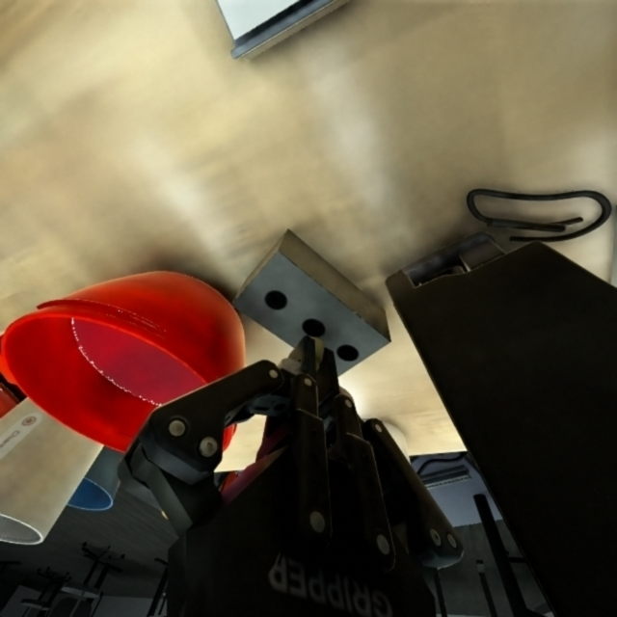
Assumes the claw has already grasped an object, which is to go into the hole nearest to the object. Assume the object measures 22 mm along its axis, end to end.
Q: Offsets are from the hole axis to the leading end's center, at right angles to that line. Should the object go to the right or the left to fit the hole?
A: It should go to the left.
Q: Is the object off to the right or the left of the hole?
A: It's off to the right.
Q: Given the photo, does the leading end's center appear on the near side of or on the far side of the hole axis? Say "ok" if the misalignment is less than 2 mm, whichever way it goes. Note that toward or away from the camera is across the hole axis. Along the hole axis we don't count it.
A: far side
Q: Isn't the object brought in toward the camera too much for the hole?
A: No
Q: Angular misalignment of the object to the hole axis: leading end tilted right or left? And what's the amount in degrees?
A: right, 4.0 degrees
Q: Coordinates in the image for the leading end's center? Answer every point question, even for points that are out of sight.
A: (315, 343)
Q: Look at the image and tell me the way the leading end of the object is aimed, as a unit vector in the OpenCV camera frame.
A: [0.19, -0.67, 0.72]
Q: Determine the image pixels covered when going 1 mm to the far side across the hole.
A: 1.2
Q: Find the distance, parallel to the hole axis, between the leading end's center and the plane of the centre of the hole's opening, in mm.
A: 6.2 mm
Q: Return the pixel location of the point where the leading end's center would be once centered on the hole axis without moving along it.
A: (312, 334)
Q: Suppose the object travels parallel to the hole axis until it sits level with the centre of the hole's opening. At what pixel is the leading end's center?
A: (315, 336)
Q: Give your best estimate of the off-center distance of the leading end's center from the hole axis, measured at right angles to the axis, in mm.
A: 7.2 mm
